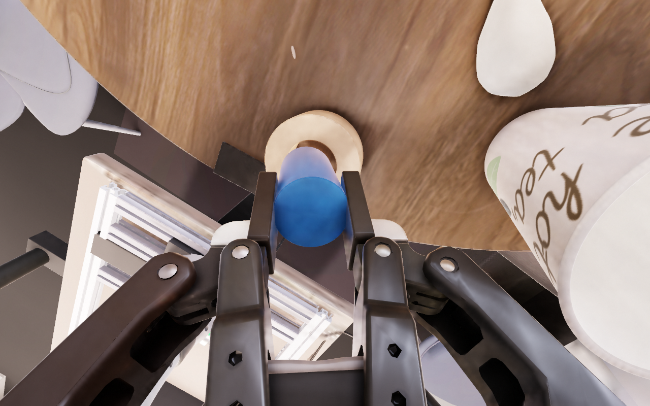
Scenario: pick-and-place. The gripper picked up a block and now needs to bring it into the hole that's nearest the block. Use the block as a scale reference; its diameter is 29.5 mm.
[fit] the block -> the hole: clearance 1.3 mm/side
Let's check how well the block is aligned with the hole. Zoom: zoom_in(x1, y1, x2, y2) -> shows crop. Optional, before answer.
zoom_in(210, 80, 370, 240)
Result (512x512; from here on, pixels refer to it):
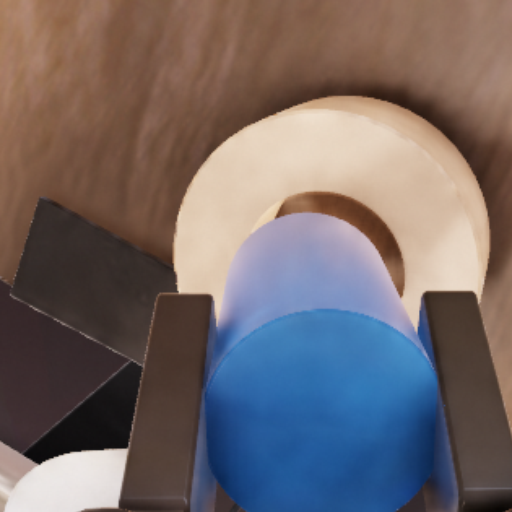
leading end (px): (307, 293)
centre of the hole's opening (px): (322, 274)
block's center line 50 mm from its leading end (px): (321, 398)
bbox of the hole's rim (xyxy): [243, 191, 404, 352]
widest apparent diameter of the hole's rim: 167 px
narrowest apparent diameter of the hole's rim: 155 px
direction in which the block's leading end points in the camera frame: [-0.10, -0.37, 0.92]
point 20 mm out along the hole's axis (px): (297, 305)

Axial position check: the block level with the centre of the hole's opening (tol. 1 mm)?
no
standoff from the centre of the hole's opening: 12.4 mm
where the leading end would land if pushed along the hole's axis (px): (323, 275)

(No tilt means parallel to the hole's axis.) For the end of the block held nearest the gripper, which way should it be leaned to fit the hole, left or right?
left

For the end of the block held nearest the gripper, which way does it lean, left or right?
right

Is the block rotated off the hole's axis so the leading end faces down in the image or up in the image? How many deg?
down, 1.4°

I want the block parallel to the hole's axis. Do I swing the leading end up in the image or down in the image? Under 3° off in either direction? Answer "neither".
neither

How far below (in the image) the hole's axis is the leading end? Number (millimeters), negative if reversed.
0.1
